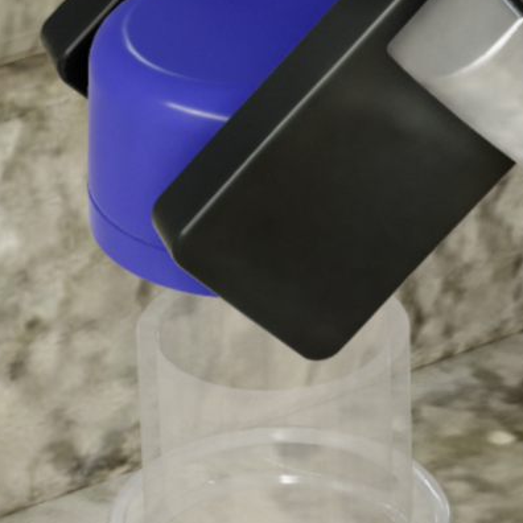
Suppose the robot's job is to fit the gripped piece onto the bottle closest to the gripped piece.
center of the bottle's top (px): (272, 329)
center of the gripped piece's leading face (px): (250, 215)
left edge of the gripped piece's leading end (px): (88, 218)
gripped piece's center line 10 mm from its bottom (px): (248, 121)
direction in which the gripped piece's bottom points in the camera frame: [0.03, 0.85, 0.52]
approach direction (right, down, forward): [0.05, 0.87, 0.50]
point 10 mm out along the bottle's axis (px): (269, 234)
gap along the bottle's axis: 8.5 mm
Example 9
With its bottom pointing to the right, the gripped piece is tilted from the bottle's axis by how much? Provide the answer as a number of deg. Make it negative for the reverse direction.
-1
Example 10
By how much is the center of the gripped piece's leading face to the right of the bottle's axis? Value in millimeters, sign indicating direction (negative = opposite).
-1.7
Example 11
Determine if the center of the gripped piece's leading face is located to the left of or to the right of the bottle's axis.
left
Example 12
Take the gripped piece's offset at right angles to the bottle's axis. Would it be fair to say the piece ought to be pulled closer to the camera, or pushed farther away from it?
pulled
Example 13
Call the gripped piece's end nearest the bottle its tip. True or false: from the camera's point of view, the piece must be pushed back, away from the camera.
False
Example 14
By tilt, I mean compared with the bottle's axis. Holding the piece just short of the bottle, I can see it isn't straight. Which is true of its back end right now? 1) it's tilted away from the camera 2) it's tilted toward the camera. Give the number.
2
